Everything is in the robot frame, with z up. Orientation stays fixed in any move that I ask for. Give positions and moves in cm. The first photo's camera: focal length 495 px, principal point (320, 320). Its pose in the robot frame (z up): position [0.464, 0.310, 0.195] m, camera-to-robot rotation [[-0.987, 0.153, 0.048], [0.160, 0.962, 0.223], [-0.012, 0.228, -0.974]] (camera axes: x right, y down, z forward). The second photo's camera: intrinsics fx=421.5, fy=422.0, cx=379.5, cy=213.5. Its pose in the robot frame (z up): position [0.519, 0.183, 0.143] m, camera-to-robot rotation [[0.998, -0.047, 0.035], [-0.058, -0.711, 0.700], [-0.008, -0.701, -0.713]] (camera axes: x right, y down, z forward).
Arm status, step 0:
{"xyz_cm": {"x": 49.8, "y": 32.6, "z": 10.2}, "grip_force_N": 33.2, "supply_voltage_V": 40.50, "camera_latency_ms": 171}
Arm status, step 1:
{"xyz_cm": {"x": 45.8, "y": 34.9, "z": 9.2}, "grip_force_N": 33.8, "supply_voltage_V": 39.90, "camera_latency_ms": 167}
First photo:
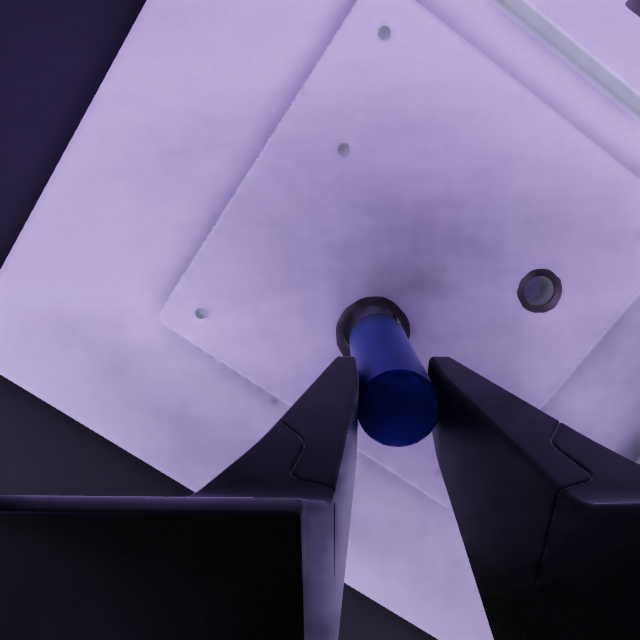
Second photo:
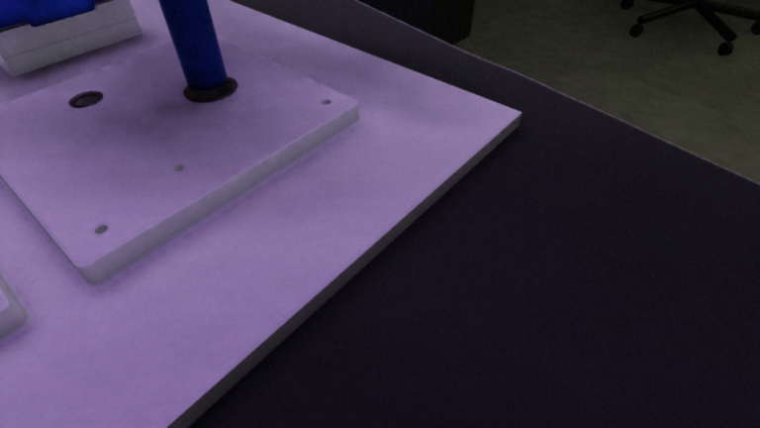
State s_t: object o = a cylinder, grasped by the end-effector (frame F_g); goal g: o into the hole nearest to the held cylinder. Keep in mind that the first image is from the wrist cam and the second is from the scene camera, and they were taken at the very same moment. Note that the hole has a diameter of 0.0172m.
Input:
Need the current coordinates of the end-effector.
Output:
{"x": 45.8, "y": 34.9, "z": 9.2}

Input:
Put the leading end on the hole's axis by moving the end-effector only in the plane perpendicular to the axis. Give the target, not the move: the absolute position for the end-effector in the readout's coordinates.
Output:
{"x": 45.9, "y": 34.8, "z": 9.2}
